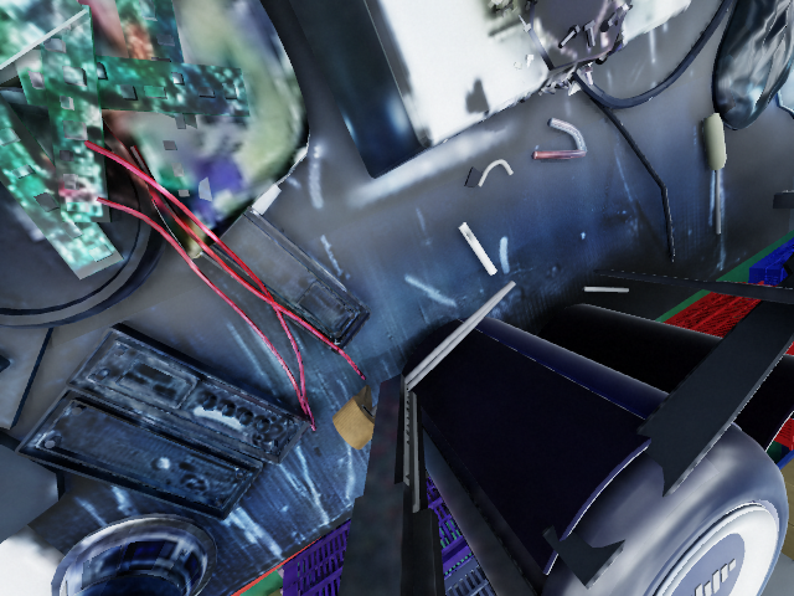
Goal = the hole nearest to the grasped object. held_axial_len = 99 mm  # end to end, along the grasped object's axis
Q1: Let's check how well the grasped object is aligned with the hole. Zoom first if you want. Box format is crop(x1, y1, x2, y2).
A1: crop(320, 360, 450, 490)
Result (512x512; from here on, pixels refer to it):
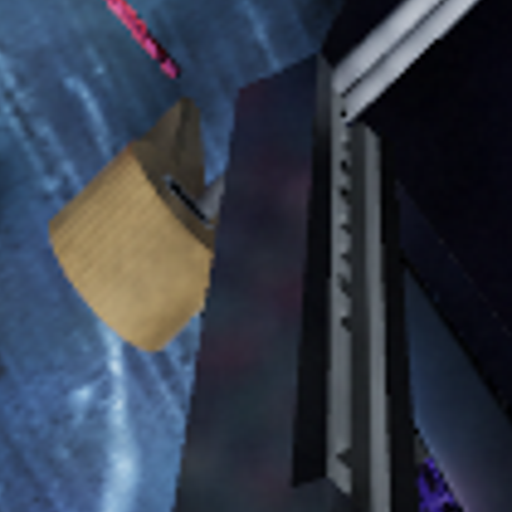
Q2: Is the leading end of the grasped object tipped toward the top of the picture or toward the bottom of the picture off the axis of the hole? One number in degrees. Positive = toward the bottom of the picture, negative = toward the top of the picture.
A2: -1.0
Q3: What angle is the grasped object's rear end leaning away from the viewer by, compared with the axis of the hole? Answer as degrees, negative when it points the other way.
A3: -4.4
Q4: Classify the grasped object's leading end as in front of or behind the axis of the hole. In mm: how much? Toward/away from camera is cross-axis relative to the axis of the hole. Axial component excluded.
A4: Can't tell exactly from this view: probably between 9.0 mm in front and 3.0 mm behind. I'd look again from closer, or from another side.
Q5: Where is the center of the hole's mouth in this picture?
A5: (188, 201)
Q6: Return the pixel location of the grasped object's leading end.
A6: (211, 217)
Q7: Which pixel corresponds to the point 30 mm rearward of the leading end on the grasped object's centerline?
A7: (378, 57)
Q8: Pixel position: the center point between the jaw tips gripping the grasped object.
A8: (316, 122)
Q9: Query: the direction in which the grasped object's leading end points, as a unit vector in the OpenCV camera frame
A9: [-0.73, 0.69, -0.02]
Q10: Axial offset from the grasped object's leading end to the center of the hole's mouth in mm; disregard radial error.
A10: 1.4 mm
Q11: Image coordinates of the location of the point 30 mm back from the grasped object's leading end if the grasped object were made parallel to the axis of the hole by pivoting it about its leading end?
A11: (376, 53)
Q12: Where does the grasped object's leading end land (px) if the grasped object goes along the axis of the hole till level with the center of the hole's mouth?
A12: (203, 225)
